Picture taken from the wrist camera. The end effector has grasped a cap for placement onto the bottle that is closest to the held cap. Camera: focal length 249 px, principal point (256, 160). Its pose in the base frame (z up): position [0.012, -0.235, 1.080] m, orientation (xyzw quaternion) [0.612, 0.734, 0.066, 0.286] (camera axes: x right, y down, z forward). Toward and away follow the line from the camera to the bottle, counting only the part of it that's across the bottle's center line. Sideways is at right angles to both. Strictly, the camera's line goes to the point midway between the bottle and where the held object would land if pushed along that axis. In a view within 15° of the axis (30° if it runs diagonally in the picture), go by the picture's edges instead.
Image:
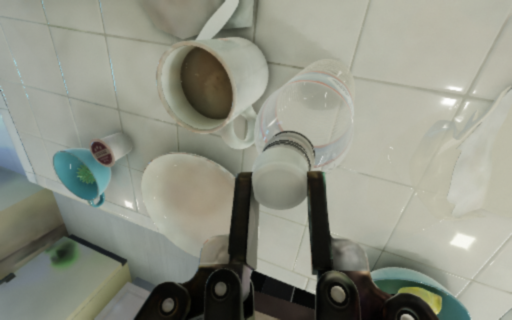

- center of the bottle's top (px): (282, 168)
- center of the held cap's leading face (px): (279, 171)
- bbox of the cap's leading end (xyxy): [252, 147, 308, 193]
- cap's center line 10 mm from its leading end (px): (279, 184)
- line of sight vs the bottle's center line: 32.6°
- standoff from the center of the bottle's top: 5.2 mm
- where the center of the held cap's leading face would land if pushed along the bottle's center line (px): (282, 166)
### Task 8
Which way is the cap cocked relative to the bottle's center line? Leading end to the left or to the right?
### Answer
left
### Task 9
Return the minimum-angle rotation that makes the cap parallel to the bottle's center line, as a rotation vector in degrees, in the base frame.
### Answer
[14, -3, 0]
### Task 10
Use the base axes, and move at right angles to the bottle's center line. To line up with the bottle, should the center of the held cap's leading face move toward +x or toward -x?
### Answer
+x
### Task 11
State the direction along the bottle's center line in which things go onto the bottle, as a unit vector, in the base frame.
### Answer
[0.00, 0.00, -1.00]
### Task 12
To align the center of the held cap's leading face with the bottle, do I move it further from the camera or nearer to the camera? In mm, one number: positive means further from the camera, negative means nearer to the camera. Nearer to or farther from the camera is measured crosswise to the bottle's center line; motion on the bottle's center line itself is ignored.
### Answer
1.5
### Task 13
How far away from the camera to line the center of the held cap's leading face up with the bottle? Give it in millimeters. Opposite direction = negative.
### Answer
1.5
